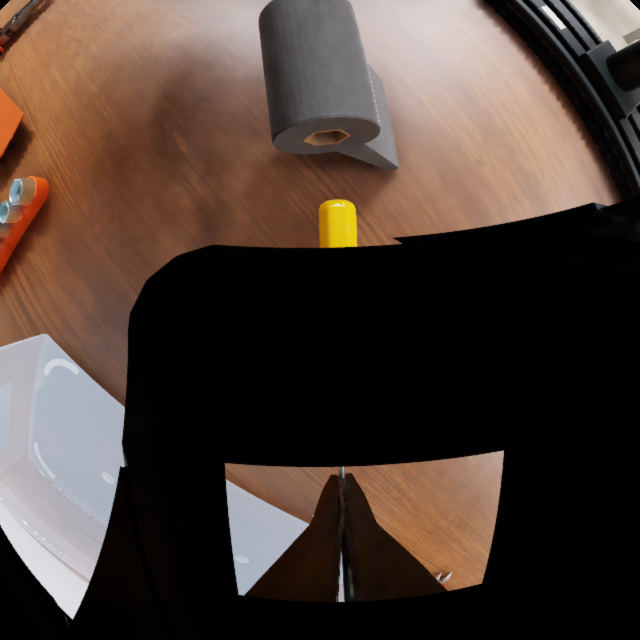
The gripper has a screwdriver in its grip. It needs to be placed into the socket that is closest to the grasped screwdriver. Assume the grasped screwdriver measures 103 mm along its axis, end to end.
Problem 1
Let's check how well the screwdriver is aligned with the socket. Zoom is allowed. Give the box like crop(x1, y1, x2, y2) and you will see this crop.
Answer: crop(230, 90, 410, 270)
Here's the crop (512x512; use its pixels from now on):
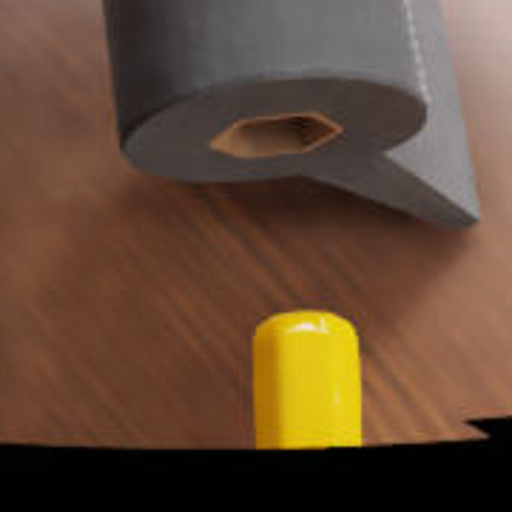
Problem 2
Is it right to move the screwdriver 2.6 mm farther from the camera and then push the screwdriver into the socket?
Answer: Not yet. That move goes the wrong way. Tilt the screwdriver's back end 5.5 degrees right and 3.4 degrees farther from the camera, pivoting on its leading end. Move the screwdriver 2.6 mm closer to the camera. Then push it straight in.
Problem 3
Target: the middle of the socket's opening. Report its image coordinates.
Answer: (275, 136)
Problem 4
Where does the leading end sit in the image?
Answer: (304, 314)
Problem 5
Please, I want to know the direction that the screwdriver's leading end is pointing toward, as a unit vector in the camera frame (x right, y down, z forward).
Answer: [-0.03, -0.98, -0.20]
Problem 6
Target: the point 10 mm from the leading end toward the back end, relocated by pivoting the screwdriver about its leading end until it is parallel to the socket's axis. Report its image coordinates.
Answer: (318, 416)
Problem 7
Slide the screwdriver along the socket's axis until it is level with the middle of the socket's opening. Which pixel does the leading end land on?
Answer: (279, 144)
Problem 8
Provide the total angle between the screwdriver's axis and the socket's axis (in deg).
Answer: 6.5 degrees
